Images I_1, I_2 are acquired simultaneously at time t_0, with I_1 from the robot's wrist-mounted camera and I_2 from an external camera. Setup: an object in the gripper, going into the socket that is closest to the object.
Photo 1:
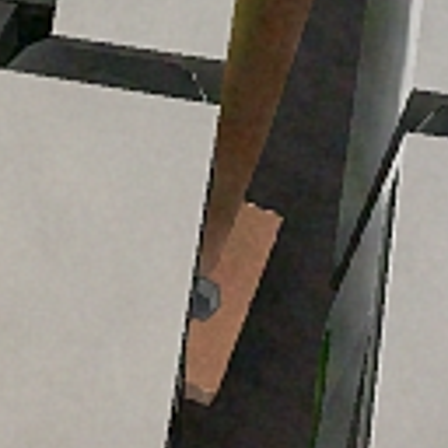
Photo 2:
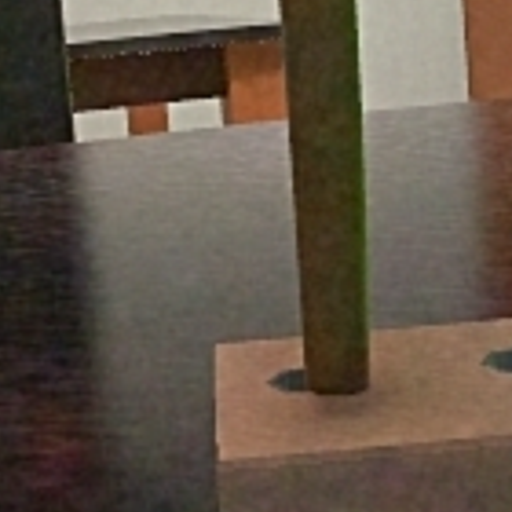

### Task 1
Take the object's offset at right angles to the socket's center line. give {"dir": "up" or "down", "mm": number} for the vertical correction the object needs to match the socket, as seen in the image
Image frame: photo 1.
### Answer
{"dir": "down", "mm": 5.1}
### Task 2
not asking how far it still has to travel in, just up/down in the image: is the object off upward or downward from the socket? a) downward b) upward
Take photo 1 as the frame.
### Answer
b
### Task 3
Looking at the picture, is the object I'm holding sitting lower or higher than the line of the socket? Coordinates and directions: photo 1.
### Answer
higher
